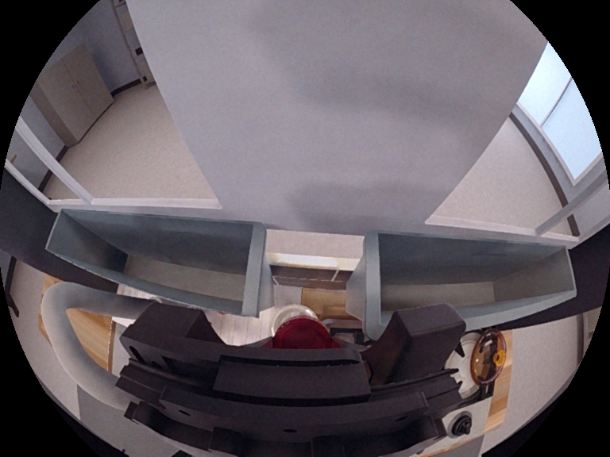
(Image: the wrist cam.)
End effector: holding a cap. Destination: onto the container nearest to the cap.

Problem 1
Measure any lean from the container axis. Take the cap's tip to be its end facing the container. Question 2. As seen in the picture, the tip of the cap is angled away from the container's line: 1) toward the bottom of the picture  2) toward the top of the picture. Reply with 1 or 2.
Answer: 2
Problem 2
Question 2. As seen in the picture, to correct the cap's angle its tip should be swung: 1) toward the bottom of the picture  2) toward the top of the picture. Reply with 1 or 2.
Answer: 1
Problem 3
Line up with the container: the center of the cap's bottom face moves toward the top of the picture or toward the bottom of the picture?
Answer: Up
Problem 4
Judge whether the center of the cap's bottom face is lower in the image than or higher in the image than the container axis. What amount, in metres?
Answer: Lower, 0.0108 m
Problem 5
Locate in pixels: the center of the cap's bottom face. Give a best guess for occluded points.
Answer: (302, 341)
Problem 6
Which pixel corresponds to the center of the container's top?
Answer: (293, 328)
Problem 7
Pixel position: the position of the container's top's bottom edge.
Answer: (293, 350)
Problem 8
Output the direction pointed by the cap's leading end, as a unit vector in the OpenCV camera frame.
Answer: [0.00, 0.29, 0.96]
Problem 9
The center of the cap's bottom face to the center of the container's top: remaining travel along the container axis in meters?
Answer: Can't tell exactly from nearly end-on: about 0.0000 to 0.0170 m. A look from the side would settle it.
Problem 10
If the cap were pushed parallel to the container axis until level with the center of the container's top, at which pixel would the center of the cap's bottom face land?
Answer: (302, 341)
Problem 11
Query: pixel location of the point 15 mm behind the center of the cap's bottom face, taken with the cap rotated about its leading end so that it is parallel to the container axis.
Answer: (301, 343)
